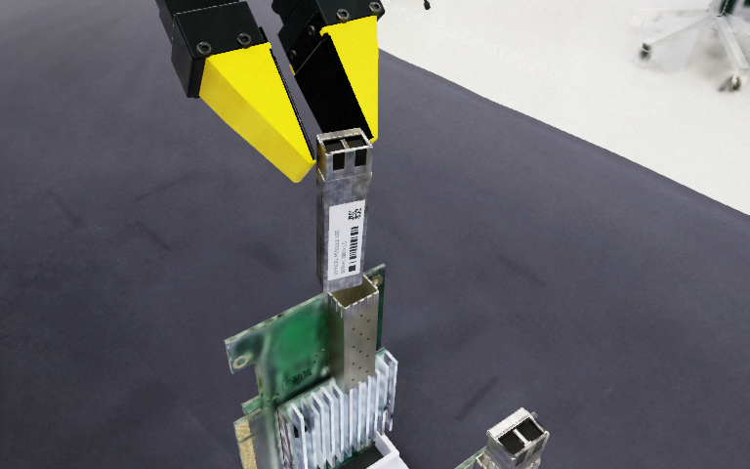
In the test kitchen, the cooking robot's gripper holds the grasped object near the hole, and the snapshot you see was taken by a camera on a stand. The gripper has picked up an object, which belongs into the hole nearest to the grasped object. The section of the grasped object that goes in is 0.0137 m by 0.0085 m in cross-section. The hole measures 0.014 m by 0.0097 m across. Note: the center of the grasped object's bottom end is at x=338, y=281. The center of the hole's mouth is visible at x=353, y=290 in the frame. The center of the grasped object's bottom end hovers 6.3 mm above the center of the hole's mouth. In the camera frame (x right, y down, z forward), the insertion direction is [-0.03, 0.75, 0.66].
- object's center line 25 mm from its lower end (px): x=341, y=226
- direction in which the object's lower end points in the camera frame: [-0.07, 0.72, 0.69]
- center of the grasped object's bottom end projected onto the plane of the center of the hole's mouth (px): x=339, y=293
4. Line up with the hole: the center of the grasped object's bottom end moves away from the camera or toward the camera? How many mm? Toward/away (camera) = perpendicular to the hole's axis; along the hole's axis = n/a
1.5 mm away
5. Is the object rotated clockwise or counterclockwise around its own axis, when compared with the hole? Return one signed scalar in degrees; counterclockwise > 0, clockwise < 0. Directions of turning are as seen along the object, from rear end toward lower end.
-15
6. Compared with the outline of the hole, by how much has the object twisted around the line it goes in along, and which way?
Clockwise, 15°.
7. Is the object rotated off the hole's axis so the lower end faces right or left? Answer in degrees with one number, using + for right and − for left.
-2
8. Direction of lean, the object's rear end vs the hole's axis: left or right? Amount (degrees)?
2° right
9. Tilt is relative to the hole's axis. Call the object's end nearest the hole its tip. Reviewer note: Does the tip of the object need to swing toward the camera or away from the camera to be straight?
The tip needs to swing 3° toward the camera.
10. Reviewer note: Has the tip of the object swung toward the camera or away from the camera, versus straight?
The tip has swung 3° away from the camera.
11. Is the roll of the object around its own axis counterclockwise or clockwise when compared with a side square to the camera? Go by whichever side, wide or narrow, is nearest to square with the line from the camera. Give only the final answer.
counterclockwise
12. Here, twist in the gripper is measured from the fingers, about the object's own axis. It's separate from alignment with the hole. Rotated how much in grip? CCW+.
-14°
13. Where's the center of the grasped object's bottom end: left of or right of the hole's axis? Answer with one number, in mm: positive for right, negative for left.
-4.9
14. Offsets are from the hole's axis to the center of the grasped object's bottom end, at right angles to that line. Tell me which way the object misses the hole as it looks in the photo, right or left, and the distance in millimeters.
Left, 4.9 millimeters
